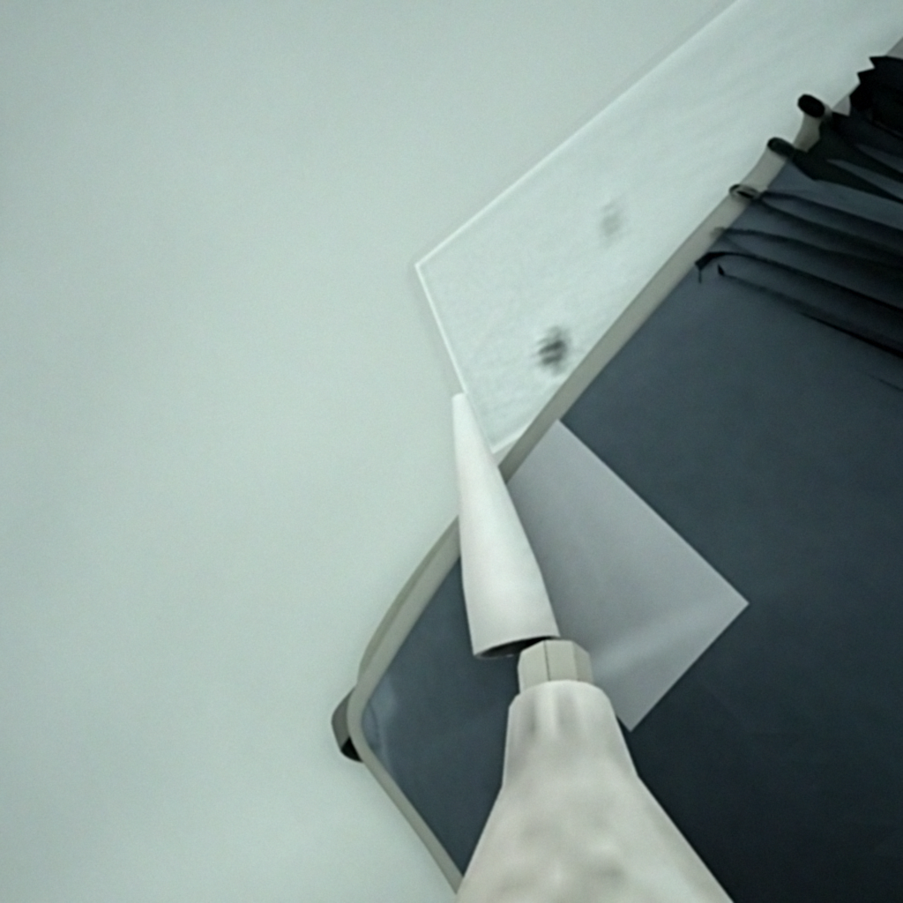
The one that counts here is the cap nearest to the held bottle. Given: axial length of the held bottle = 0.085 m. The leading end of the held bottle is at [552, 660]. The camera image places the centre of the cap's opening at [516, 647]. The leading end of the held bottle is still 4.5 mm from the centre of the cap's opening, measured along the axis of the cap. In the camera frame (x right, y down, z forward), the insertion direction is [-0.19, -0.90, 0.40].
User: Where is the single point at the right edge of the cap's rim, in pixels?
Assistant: [554, 639]
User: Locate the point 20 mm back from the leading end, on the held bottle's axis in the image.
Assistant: [568, 777]
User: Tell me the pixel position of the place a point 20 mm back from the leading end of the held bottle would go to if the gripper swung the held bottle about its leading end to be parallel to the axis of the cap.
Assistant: [584, 789]
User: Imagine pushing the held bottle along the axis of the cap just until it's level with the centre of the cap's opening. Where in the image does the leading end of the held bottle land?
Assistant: [546, 633]
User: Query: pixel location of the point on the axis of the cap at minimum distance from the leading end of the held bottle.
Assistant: [522, 673]
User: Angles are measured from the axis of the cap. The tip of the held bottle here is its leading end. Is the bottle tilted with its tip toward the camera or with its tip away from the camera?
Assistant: It's tilted 26.4° with its tip away from the camera.
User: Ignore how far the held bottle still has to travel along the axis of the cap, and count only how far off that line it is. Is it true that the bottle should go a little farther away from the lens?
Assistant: Yes
